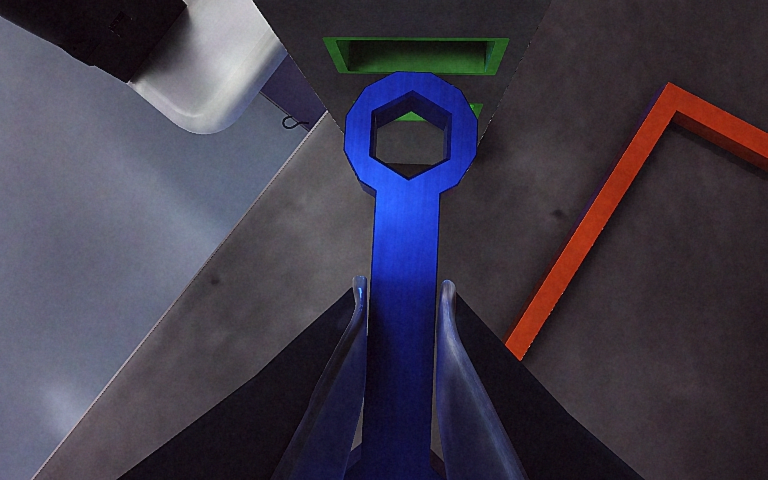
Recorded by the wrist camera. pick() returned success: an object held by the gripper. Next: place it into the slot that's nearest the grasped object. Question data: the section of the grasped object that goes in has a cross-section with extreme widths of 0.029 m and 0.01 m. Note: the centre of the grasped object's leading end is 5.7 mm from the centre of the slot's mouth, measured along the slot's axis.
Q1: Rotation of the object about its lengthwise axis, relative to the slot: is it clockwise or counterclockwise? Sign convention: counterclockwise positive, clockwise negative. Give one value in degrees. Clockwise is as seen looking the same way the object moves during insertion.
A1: -3
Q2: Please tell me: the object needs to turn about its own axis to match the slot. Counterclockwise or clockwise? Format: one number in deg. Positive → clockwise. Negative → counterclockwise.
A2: -3
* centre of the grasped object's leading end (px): (412, 82)
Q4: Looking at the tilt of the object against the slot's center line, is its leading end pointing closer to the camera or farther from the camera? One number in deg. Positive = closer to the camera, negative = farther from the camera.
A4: -4
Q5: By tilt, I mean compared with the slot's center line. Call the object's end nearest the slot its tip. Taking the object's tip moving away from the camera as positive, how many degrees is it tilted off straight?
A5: 4°
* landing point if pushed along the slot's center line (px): (414, 58)
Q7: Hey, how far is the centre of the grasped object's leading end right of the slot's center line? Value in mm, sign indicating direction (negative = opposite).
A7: -0.1
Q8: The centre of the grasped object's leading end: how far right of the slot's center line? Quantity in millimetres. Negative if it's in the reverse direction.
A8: -0.1
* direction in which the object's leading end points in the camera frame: [0.05, -0.99, 0.09]
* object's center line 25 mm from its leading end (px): (407, 187)
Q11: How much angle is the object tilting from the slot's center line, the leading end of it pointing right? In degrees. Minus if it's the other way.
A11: 0
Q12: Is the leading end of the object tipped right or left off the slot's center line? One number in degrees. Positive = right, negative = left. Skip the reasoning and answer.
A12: 0
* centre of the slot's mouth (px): (414, 57)
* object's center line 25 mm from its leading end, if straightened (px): (406, 188)
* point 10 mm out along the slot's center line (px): (412, 100)
